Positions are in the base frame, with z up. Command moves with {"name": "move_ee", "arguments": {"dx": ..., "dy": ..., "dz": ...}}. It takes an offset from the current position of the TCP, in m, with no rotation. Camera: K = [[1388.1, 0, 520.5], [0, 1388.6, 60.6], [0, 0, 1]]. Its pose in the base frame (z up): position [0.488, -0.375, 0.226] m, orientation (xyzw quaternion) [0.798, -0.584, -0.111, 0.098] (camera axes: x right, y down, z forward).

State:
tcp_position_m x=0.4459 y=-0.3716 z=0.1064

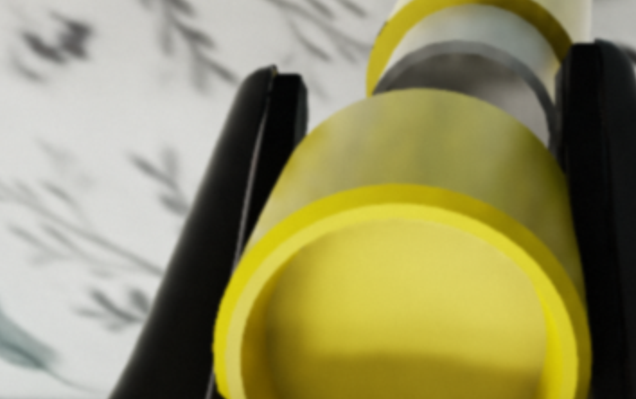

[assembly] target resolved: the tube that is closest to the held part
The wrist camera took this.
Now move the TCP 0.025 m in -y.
{"name": "move_ee", "arguments": {"dx": 0.0000, "dy": -0.0250, "dz": 0.0000}}
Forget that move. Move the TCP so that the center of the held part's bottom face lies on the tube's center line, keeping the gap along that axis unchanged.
{"name": "move_ee", "arguments": {"dx": 0.0001, "dy": -0.0005, "dz": 0.0000}}
